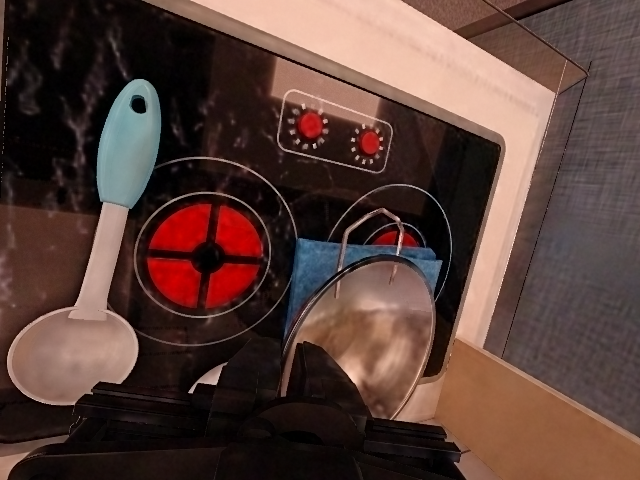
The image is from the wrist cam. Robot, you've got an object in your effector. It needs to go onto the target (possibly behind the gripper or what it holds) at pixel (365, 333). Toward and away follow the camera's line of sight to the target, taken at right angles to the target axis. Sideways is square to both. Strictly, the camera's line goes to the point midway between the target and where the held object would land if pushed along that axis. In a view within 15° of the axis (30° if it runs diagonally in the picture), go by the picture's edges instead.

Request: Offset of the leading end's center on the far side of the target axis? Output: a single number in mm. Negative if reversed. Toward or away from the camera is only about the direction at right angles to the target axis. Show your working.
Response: Leading end at (332, 332), target at (365, 333)
Gap along the axis ≈ 12.3 mm
Pushed straight on, it lands at (322, 322)
Its miss has a component of 40.5 px closer to the camera
Scale that way ≈ 1.27 px/mm
Offset = 40.5 / 1.27 = 31.9 mm
So: -31.9
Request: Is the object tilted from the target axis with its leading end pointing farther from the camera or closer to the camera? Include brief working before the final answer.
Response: Leading end at (332, 332)
30 mm back along its center line: (372, 359)
If it were straight, that would be at (365, 362)
The difference has a component of 4.3 px farther from the camera
At about 1.52 px/mm, that's 4.3 / 1.52 = 2.8 mm
Its rear end leans asin(2.8 / 30) = 5° that way, so its leading end points closer to the camera
So: closer
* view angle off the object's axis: 47 deg
